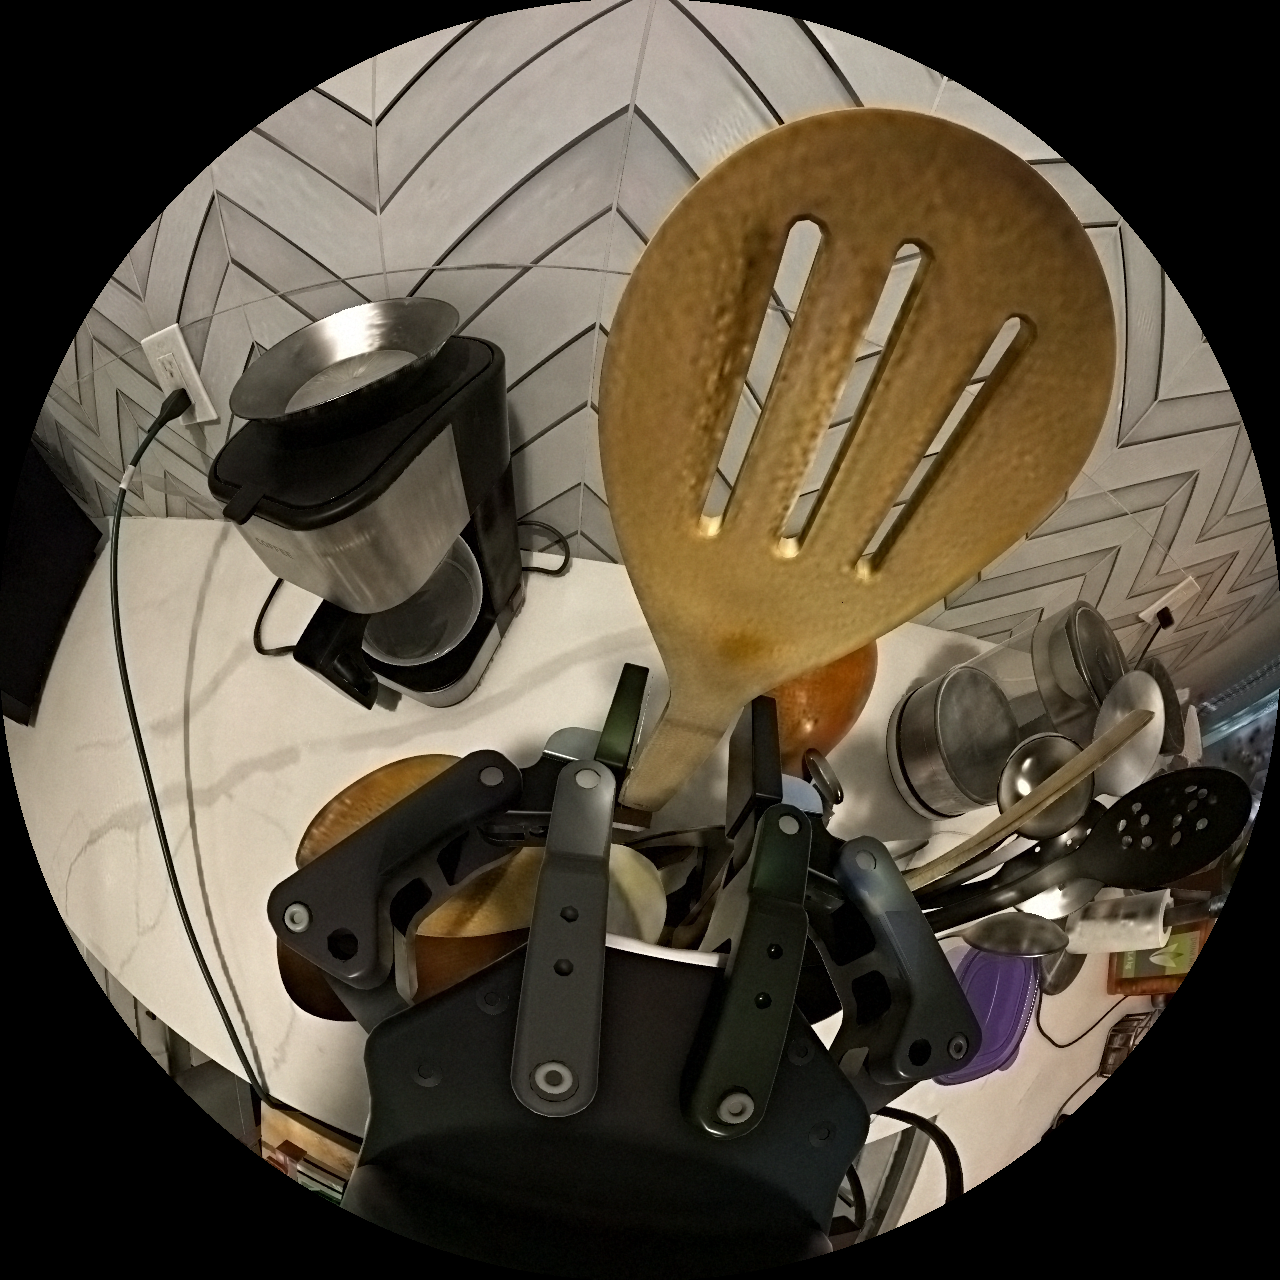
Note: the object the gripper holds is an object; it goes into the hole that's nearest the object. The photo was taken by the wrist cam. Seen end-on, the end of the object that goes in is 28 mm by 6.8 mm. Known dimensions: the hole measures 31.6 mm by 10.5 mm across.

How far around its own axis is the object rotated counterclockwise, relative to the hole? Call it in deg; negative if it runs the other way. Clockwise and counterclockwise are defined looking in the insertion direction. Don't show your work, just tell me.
-5
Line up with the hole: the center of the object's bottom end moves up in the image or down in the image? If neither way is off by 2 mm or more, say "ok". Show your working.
Lower end at (636, 804), hole at (616, 799)
Gap along the axis ≈ 28.3 mm
Pushed straight in, it lands at (631, 808)
Its miss has a component of 9.2 px down in the image
Scale that way ≈ 1.38 px/mm
Offset = 9.2 / 1.38 = 6.7 mm
Answer: Up
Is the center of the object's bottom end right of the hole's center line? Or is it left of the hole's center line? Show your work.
Lower end at (636, 804), hole at (616, 799)
Gap along the axis ≈ 28.3 mm
Pushed straight in, it lands at (631, 808)
Its miss has a component of 15.0 px right
Scale that way ≈ 1.41 px/mm
Offset = 15.0 / 1.41 = 10.6 mm
Answer: Right
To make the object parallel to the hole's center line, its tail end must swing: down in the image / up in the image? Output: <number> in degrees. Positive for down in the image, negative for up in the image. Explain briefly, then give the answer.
Lower end at (636, 804)
50 mm back along its center line: (645, 790)
If it were straight, that would be at (650, 795)
The difference has a component of 5.0 px up in the image
At about 1.81 px/mm, that's 5.0 / 1.81 = 2.8 mm
Its tail end leans asin(2.8 / 50) = 3° that way, so its lower end points down in the image
Answer: +3
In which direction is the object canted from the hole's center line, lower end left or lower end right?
Right
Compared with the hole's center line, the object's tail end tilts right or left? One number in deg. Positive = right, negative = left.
-3
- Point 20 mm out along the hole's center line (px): (619, 795)
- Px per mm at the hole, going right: 1.4
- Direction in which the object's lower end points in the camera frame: [-0.10, 0.50, 0.86]
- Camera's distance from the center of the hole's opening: 31.9 cm
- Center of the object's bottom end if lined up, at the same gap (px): (620, 794)
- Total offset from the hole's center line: 12.6 mm
